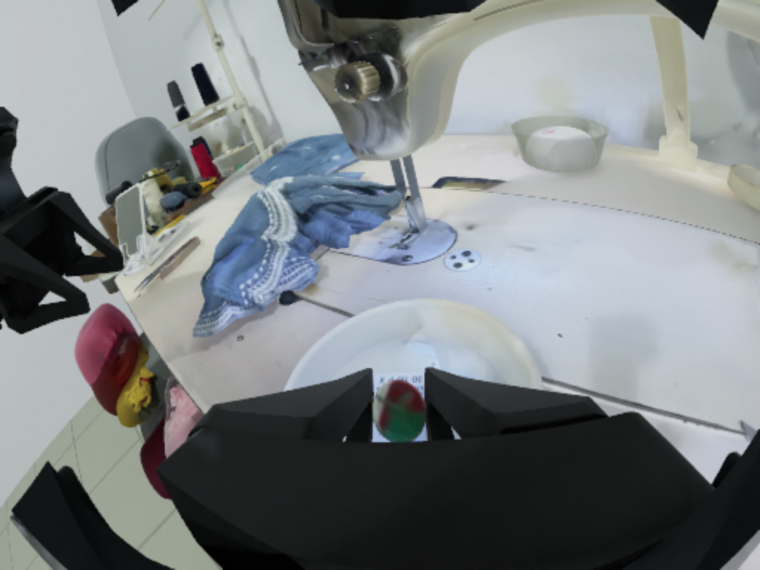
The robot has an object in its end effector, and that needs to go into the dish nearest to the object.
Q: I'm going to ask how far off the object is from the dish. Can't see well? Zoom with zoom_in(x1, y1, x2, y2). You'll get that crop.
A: zoom_in(170, 130, 610, 570)
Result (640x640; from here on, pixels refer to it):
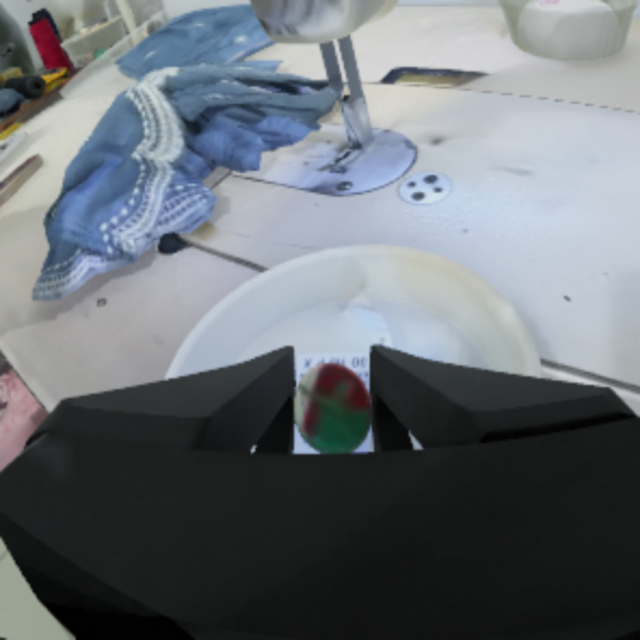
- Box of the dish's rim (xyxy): [166, 251, 528, 566]
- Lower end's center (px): [332, 413]
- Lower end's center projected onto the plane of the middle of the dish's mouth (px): [335, 419]
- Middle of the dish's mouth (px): [337, 379]
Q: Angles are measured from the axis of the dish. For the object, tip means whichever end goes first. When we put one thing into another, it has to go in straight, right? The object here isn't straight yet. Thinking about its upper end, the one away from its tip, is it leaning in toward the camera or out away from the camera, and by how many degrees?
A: In toward the camera, 10.7 degrees.
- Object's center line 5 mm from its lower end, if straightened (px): [328, 404]
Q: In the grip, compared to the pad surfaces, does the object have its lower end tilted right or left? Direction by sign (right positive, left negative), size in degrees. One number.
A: 0.4
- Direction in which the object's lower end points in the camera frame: [0.05, 0.70, 0.72]
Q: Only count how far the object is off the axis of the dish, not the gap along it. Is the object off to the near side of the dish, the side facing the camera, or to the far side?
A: near
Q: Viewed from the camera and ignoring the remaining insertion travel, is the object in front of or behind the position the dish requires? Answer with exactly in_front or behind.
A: in_front
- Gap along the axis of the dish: 3.2 mm
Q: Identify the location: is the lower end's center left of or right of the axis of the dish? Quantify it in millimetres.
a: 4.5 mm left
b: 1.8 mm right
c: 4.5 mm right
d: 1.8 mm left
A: a
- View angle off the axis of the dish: 34.7°
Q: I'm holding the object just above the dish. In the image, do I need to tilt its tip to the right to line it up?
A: Yes
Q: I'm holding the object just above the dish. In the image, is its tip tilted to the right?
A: No
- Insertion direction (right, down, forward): [0.25, 0.76, 0.60]
